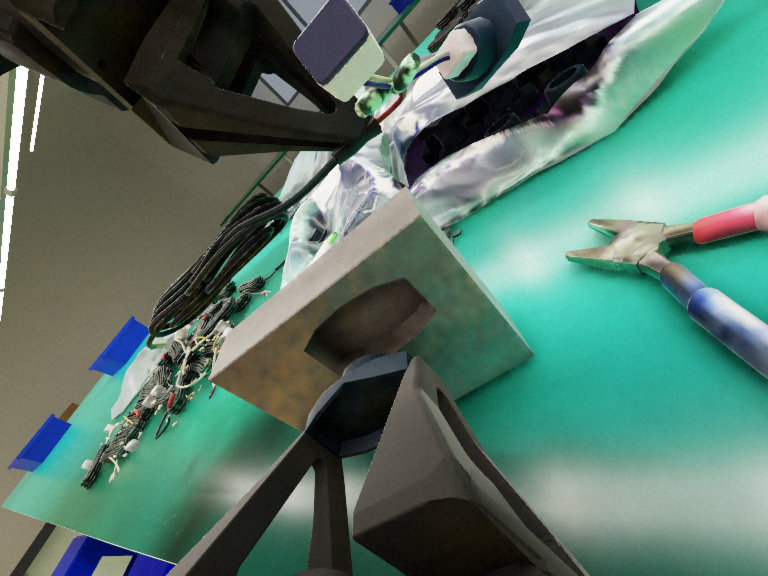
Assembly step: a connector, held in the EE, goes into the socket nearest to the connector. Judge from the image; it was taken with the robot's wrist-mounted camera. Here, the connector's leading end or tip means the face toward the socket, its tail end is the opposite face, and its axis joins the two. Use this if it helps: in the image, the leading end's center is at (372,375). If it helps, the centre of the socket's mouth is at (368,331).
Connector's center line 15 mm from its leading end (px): (370,400)
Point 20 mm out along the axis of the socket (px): (372,366)
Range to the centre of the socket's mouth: 14.7 cm
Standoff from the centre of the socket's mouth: 7.1 mm

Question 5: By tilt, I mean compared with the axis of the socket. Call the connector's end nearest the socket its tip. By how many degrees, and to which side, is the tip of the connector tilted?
5° to the right

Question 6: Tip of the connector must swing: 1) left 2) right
1

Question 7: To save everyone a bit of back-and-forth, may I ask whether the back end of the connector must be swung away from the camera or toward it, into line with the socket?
Away

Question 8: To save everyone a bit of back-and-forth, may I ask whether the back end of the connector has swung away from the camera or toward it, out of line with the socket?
Toward

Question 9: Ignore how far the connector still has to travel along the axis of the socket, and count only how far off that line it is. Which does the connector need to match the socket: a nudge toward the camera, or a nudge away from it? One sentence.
It needs a nudge toward the camera.

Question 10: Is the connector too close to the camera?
No.
